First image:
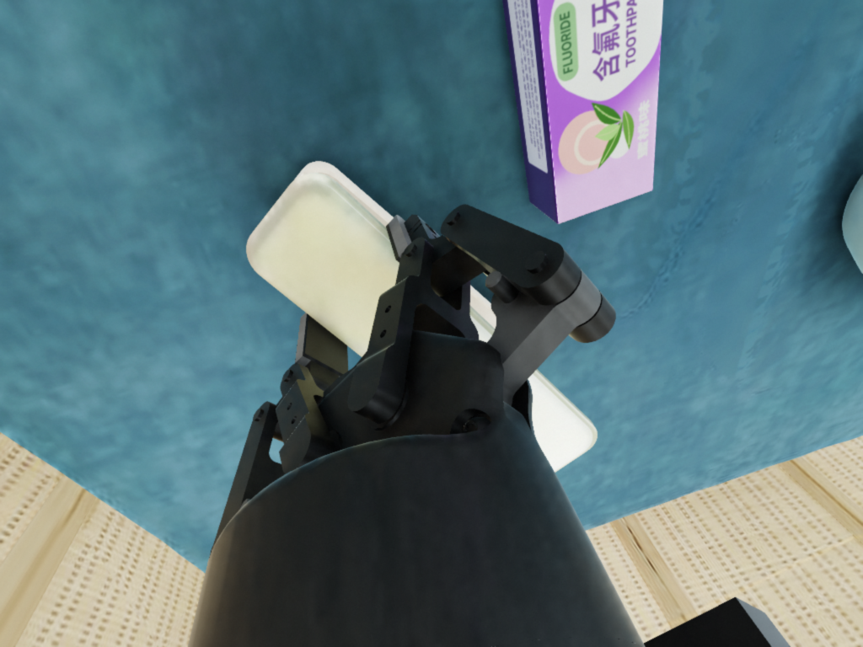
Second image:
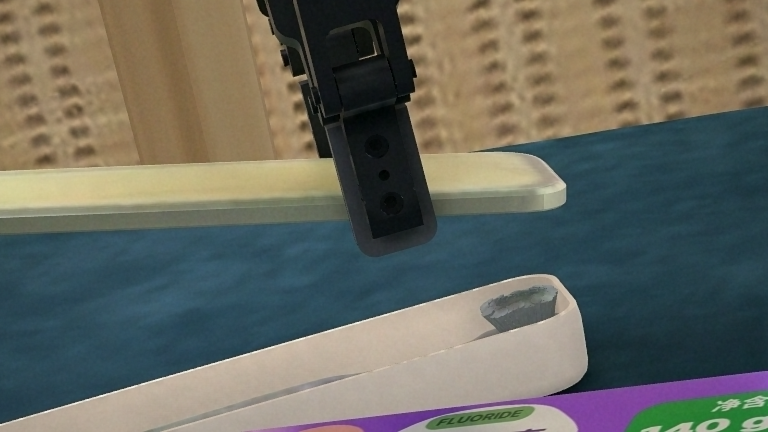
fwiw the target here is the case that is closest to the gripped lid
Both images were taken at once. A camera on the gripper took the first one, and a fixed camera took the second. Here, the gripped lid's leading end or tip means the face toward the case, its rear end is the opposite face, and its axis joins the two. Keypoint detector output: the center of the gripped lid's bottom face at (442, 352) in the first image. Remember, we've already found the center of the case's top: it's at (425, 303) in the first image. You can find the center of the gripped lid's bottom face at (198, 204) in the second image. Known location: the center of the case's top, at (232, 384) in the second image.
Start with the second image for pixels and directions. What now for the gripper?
Swing the gripped lid's rear end 14° left, pivoting on its leading end. Shift the gripped lid 4.1 mm left and 1.8 mm farther from the camera. Then slide it straight on.

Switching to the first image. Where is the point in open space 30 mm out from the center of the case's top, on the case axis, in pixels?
(435, 332)

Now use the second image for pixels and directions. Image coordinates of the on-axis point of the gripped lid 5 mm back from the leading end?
(197, 186)

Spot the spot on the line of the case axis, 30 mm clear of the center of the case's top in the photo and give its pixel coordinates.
(205, 284)

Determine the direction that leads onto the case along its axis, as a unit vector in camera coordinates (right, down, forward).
[0.24, 0.93, 0.26]

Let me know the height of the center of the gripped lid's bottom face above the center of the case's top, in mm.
52.9

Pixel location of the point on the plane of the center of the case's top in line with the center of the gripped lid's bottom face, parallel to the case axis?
(247, 382)

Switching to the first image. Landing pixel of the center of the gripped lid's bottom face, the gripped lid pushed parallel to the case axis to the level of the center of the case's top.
(422, 298)
